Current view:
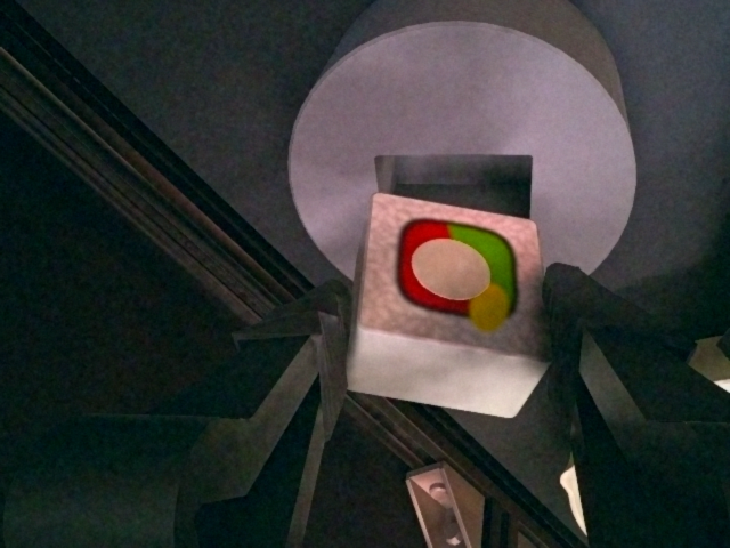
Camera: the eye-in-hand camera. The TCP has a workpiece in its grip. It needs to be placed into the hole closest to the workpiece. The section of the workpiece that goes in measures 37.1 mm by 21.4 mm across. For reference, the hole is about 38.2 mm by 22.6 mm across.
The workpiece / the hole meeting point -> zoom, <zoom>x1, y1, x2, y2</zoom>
<zoom>310, 80, 640, 410</zoom>
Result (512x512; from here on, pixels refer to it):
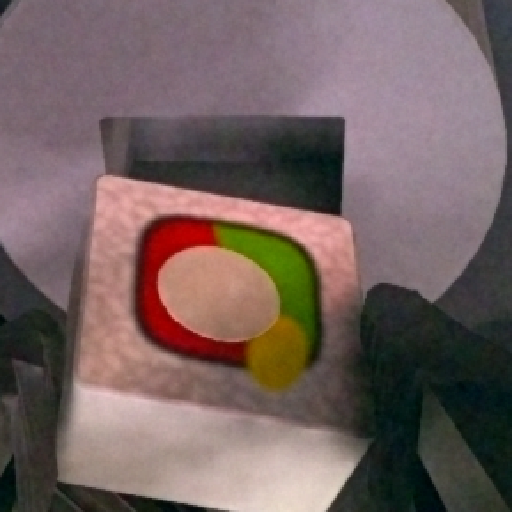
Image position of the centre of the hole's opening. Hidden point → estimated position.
(221, 177)
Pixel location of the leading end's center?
(207, 243)
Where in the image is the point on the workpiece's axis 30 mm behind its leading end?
(202, 412)
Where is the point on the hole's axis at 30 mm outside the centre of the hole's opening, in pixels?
(199, 294)
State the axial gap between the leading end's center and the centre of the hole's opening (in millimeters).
21 mm
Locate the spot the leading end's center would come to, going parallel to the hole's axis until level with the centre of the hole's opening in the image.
(222, 164)
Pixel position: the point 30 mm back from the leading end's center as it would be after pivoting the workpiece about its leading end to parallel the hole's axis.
(180, 387)
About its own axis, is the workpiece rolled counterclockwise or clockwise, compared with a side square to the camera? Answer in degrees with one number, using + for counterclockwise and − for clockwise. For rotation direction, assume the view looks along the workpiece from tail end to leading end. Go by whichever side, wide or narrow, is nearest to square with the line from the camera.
-13
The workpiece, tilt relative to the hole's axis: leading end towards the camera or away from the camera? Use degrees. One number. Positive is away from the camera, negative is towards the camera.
-8
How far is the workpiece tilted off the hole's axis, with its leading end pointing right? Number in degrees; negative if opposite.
-6
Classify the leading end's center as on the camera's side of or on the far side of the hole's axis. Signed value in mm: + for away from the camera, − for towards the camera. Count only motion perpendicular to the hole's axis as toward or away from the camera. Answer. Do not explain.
-2
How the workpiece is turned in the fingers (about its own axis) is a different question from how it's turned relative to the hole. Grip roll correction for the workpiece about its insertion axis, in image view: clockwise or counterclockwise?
counterclockwise
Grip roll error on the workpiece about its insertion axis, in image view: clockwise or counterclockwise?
clockwise
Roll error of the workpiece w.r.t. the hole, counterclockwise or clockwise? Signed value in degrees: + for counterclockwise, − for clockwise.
-17
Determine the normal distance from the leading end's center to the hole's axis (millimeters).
2 mm
